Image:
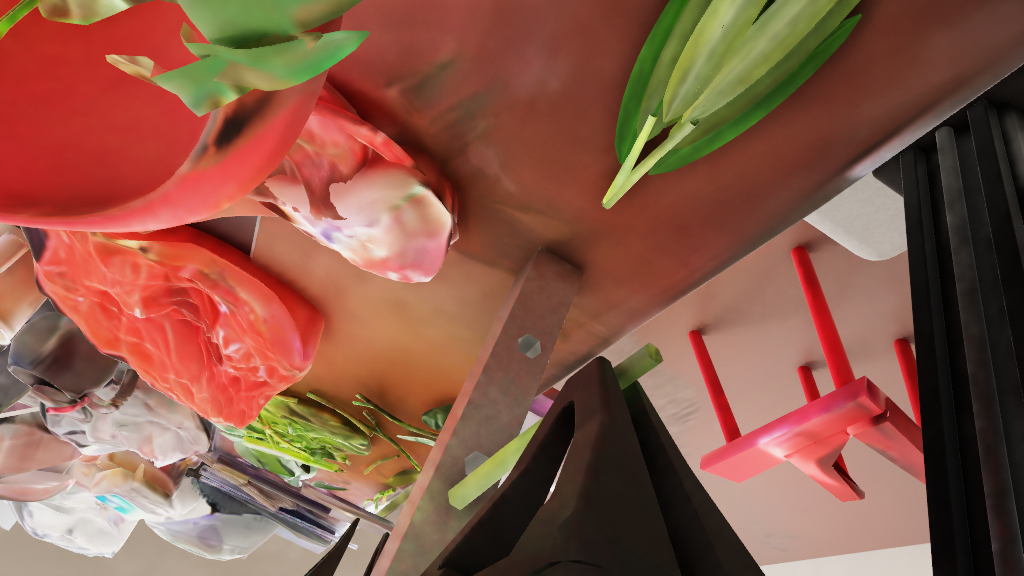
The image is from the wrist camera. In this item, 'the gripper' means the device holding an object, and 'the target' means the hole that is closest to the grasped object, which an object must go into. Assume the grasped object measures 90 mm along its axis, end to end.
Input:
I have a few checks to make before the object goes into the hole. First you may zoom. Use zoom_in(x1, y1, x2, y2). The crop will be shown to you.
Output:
zoom_in(340, 396, 520, 576)
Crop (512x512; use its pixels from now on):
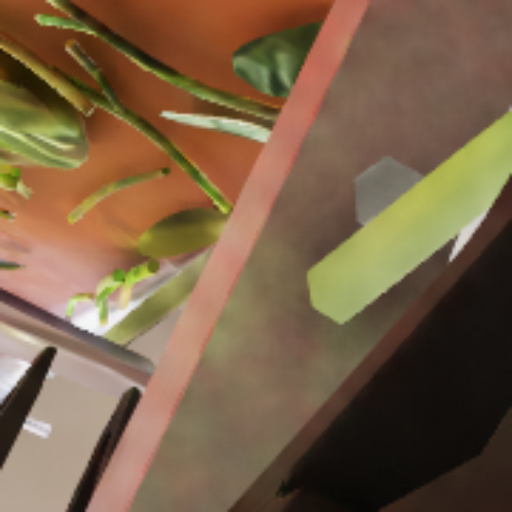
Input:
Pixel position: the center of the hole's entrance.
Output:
(392, 199)
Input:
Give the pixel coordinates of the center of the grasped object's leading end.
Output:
(334, 290)
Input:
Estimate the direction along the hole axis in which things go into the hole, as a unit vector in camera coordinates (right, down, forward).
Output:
[-0.38, 0.47, 0.80]
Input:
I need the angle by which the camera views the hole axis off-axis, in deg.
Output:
24
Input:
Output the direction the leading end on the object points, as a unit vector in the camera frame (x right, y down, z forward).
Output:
[-0.58, 0.58, 0.57]
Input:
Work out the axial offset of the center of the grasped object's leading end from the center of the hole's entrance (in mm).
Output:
9.6
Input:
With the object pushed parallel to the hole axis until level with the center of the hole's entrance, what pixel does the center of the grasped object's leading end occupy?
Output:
(309, 307)
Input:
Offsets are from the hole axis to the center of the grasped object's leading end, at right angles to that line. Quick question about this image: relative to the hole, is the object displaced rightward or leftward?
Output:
It's displaced leftward.
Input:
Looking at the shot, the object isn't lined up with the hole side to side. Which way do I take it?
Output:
Right
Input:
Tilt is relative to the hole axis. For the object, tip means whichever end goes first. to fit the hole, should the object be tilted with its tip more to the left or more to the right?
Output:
right
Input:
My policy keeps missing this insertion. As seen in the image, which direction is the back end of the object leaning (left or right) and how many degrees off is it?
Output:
Right, 14 degrees
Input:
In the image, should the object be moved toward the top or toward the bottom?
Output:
Top
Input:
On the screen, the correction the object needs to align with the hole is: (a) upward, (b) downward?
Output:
(a) upward
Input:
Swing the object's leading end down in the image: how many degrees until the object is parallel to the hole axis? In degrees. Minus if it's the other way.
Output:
-12
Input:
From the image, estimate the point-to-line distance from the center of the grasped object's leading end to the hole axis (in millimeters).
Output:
16.9
